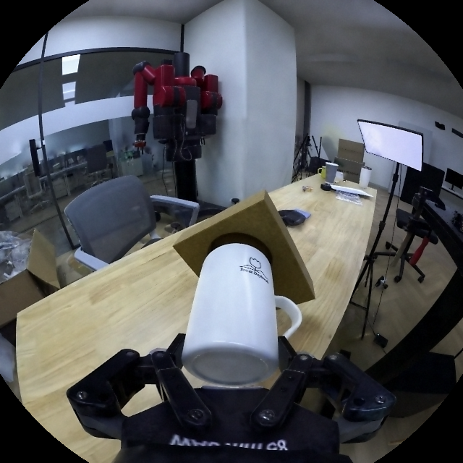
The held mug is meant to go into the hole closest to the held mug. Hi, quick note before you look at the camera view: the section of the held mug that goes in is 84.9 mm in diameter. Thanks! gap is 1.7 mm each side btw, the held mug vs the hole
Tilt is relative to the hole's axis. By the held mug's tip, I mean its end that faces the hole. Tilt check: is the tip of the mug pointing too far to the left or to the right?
left

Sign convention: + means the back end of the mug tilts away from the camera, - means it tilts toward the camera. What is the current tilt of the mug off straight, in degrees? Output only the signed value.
-12

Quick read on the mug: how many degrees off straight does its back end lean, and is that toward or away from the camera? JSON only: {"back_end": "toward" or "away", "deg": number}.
{"back_end": "toward", "deg": 12}

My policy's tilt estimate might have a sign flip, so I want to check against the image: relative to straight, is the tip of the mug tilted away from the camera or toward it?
The tip is tilted away from the camera.
